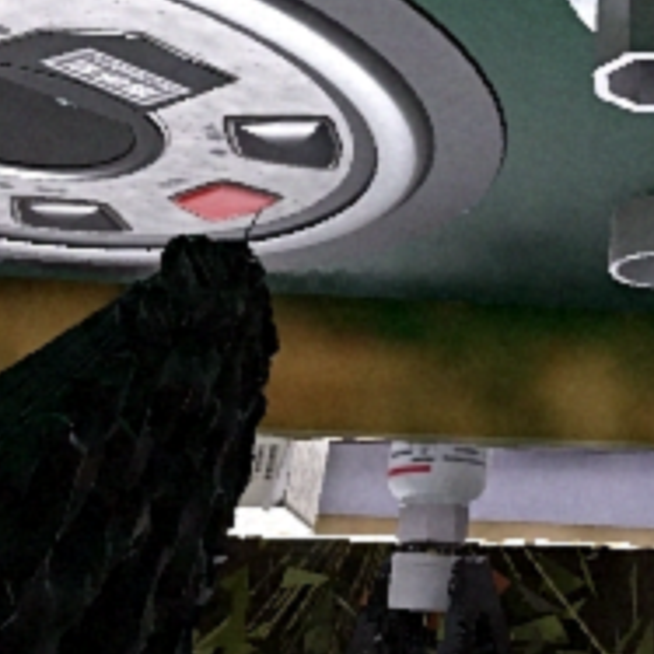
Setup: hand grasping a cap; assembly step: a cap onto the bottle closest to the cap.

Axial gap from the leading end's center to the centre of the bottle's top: 3.2 mm
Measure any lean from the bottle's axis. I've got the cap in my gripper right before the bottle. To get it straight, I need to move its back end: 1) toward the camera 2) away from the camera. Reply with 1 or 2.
1
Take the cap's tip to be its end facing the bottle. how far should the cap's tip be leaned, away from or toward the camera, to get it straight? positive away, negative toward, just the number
+5°
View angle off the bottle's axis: 84°
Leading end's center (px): [437, 555]
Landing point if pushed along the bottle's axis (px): [438, 544]
